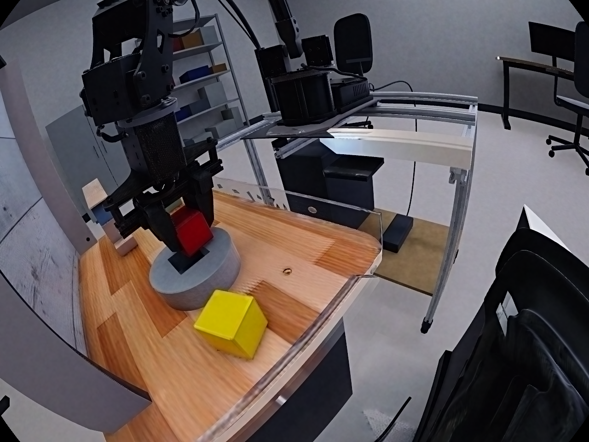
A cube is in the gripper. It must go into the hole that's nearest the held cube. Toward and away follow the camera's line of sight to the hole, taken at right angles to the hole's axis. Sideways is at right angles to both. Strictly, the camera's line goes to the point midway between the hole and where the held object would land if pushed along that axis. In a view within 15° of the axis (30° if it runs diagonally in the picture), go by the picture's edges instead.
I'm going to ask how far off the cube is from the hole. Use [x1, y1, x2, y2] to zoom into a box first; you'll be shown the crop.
[140, 180, 250, 290]
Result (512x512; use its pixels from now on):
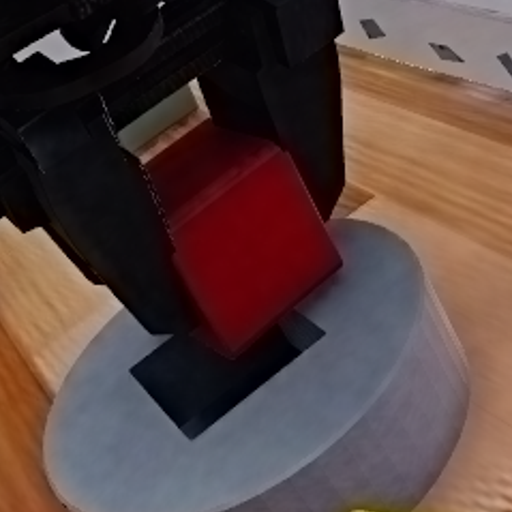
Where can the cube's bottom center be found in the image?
(251, 294)
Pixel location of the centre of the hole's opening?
(222, 353)
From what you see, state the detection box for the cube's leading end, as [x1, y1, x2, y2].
[163, 234, 347, 364]
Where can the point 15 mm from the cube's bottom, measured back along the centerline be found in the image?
(216, 231)
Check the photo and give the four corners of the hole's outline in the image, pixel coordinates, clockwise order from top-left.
(127, 370), (250, 276), (327, 333), (190, 442)
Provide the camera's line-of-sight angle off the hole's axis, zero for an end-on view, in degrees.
59
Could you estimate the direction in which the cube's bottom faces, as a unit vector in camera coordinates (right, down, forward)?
[0.23, 0.80, 0.55]
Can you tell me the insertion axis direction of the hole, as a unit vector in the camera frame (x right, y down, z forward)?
[0.23, 0.80, 0.56]
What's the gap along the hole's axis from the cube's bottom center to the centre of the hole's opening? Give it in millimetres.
1 mm
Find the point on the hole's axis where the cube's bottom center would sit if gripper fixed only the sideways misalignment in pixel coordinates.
(219, 348)
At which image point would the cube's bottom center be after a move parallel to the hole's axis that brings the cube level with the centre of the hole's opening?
(254, 298)
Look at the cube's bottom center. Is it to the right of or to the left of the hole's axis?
right
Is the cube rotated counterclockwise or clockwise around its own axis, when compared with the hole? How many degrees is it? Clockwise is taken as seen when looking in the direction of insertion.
6° counterclockwise
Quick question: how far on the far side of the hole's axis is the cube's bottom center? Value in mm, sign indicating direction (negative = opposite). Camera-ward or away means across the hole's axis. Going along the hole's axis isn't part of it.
+11
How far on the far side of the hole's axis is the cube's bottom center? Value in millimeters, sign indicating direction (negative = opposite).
+11
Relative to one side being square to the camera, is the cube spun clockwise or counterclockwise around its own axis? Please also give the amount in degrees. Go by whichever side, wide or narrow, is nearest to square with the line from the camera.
18° counterclockwise
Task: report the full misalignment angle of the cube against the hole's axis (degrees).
1
